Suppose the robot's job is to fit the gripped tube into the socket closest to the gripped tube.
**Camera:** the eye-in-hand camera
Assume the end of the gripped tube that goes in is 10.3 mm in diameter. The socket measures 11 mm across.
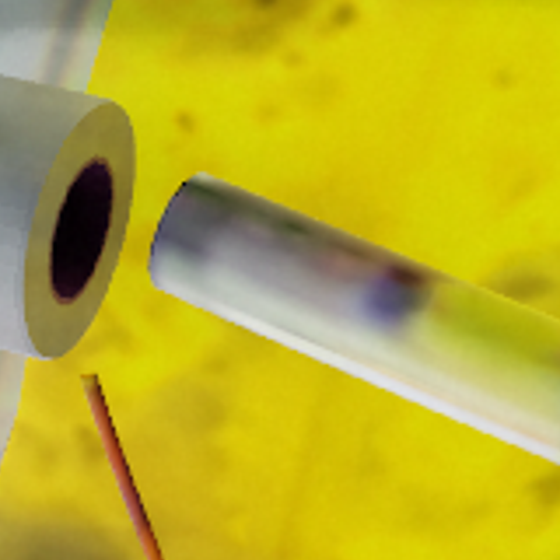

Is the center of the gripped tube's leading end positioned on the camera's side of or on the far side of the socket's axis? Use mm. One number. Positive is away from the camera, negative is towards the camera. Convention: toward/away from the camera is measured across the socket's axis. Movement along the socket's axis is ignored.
2

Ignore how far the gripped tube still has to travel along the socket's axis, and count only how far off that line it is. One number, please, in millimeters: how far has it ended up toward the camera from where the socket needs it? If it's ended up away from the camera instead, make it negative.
-2 mm

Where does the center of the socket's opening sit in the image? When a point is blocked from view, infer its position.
(82, 231)

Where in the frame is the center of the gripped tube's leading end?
(174, 227)

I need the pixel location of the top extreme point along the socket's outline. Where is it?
(101, 161)

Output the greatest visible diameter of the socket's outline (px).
141 px

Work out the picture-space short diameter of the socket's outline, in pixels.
50 px

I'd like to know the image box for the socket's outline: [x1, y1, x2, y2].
[51, 161, 111, 299]

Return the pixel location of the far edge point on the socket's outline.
(106, 236)

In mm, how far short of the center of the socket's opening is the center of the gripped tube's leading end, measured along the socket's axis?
7 mm

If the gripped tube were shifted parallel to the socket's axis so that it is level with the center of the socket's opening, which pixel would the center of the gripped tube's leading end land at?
(98, 208)

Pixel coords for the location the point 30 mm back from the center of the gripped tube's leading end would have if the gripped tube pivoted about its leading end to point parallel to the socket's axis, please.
(512, 312)

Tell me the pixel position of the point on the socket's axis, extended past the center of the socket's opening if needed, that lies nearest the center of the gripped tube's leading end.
(159, 249)
